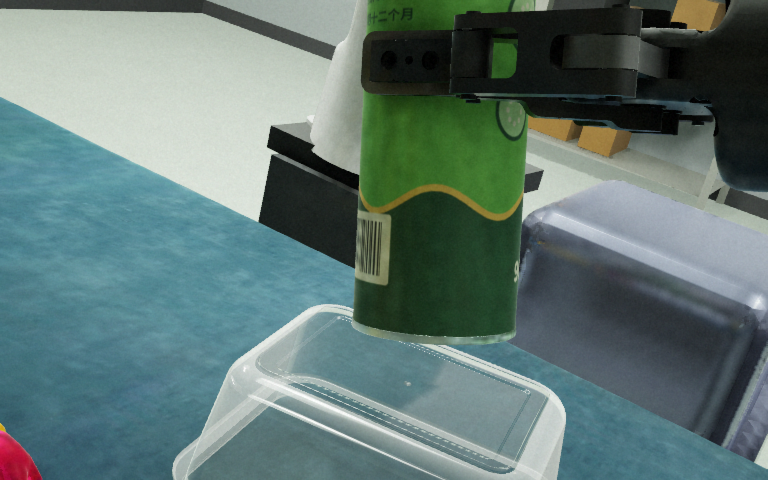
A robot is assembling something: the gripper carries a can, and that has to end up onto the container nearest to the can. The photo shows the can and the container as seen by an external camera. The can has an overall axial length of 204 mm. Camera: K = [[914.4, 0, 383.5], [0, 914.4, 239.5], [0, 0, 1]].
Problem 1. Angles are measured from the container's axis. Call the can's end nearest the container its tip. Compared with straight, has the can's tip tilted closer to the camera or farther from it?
Closer to the camera.
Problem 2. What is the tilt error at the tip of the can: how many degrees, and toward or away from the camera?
14.6° toward the camera
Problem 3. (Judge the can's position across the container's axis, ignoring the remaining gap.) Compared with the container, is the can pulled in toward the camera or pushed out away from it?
Pushed out
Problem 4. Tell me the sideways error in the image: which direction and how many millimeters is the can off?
Right, 4 mm
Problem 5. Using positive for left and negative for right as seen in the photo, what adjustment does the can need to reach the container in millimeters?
+4 mm
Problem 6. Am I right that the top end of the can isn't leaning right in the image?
Yes
